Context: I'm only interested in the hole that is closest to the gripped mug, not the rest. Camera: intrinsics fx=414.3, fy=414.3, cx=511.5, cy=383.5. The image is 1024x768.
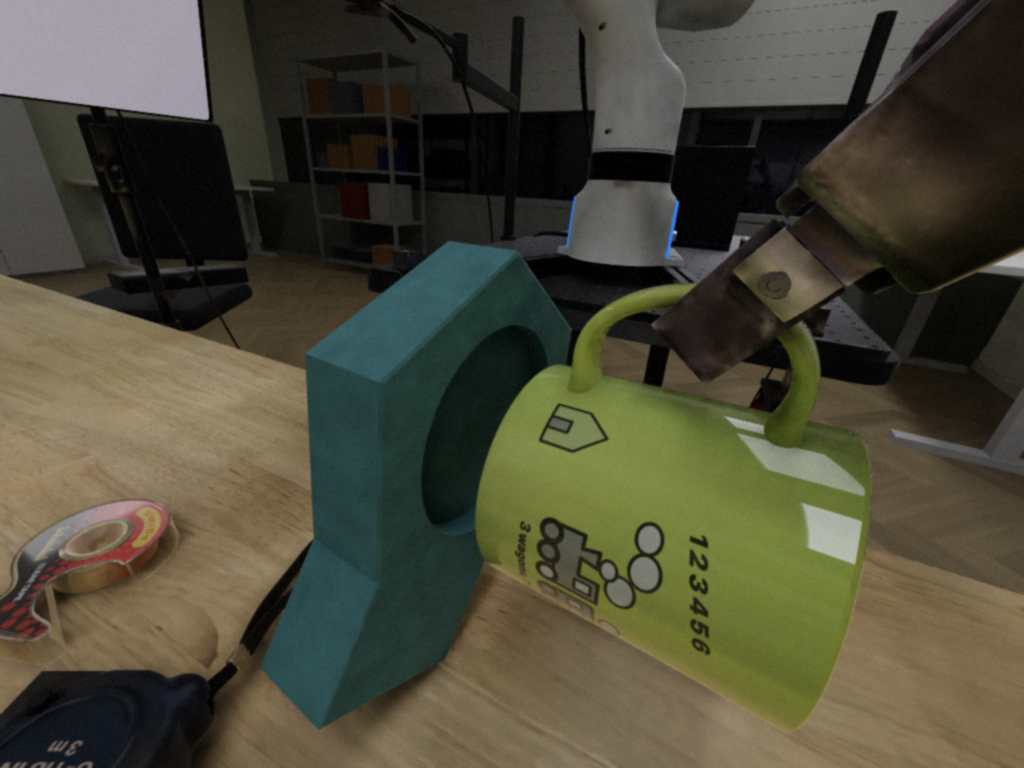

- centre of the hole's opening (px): [497, 431]
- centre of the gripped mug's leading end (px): [536, 464]
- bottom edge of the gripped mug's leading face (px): [499, 565]
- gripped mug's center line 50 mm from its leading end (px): [659, 511]
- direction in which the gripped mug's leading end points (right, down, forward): [-0.84, -0.24, 0.49]
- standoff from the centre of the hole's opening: 1.78 cm
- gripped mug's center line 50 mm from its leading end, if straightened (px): [659, 515]
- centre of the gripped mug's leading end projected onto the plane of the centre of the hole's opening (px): [500, 449]

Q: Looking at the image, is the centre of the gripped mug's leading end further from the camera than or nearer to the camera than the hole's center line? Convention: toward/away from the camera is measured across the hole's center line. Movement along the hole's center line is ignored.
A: further

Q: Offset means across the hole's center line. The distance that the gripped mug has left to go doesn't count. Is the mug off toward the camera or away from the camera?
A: away from the camera

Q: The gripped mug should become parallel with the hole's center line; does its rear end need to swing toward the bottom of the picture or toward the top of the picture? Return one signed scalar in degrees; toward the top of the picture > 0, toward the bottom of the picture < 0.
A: -1

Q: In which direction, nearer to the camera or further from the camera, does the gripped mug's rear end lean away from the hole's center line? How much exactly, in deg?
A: nearer, 2°

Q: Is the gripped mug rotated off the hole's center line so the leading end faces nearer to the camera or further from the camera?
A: further

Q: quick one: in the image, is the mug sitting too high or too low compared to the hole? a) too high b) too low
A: b
